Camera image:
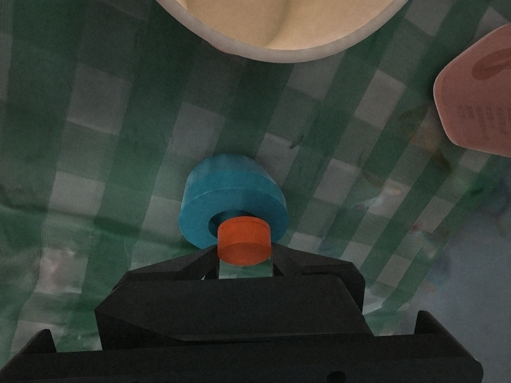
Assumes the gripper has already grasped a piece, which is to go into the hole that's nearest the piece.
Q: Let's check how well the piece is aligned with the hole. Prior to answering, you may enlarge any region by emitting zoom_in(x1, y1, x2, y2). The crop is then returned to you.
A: zoom_in(190, 190, 300, 300)
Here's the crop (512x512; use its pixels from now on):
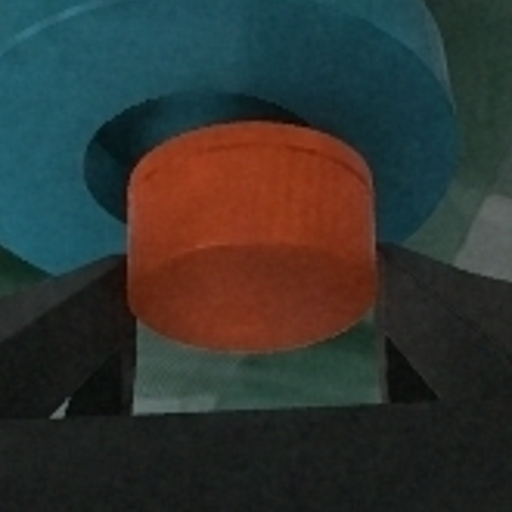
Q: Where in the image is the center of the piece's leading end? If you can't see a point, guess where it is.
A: (251, 191)
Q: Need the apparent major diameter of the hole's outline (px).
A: 246 px
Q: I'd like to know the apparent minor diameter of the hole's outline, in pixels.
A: 150 px
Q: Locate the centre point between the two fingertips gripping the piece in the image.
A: (254, 292)
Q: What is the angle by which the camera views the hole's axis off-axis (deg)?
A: 53°
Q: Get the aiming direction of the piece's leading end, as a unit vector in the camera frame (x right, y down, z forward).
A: [-0.05, -0.76, 0.64]
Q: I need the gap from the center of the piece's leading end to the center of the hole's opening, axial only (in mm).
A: 4 mm
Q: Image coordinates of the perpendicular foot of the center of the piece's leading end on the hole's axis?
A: (206, 193)
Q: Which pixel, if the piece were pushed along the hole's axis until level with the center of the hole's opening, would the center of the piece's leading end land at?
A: (250, 169)
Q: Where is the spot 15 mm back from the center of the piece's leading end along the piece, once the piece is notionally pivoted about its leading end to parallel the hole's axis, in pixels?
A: (253, 287)
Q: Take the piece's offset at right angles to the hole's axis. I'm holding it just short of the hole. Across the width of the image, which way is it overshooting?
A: To the right.
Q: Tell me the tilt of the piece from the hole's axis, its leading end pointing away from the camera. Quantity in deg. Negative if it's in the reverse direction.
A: -5
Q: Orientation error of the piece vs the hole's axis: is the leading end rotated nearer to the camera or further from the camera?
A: Nearer
